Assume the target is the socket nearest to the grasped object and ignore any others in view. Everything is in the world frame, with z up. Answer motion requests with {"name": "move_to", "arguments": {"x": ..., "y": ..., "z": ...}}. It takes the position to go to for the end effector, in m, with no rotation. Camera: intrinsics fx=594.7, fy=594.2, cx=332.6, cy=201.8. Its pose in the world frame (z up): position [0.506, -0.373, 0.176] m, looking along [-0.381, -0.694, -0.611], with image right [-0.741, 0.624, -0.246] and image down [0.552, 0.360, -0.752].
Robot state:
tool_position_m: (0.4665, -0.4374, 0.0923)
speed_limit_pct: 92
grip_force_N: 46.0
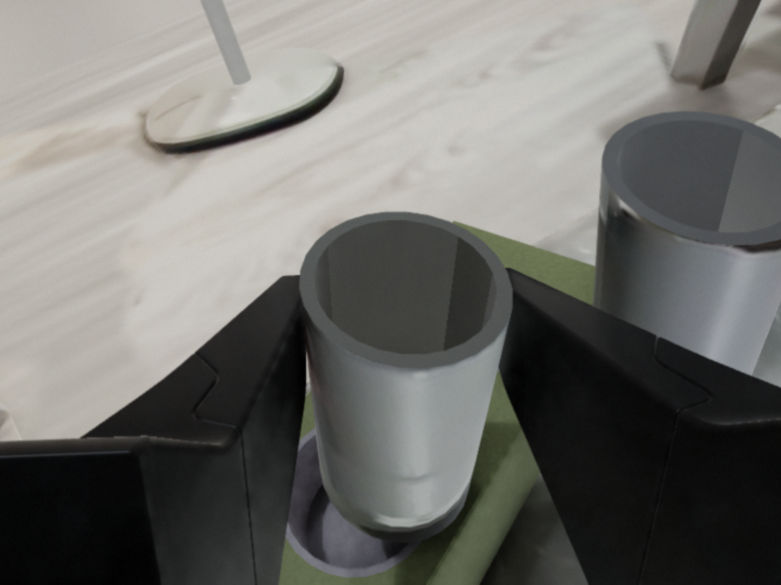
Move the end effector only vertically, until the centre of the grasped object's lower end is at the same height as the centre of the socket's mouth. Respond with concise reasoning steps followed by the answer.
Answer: Now at (0.4665, -0.4374, 0.0923)
Move by (0.0000, 0.0000, -0.0081)
x: 0.4665 + 0.0000 = 0.4665
y: -0.4374 + 0.0000 = -0.4374
z: 0.0923 - 0.0081 = 0.0842
Final answer: {"name": "move_to", "arguments": {"x": 0.4665, "y": -0.4374, "z": 0.0842}}

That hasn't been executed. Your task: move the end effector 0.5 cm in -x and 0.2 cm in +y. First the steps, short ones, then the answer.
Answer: Now at (0.4665, -0.4374, 0.0923)
Move by (-0.0050, 0.0020, 0.0000)
x: 0.4665 - 0.0050 = 0.4615
y: -0.4374 + 0.0020 = -0.4354
z: 0.0923 + 0.0000 = 0.0923
Final answer: {"name": "move_to", "arguments": {"x": 0.4615, "y": -0.4354, "z": 0.0923}}
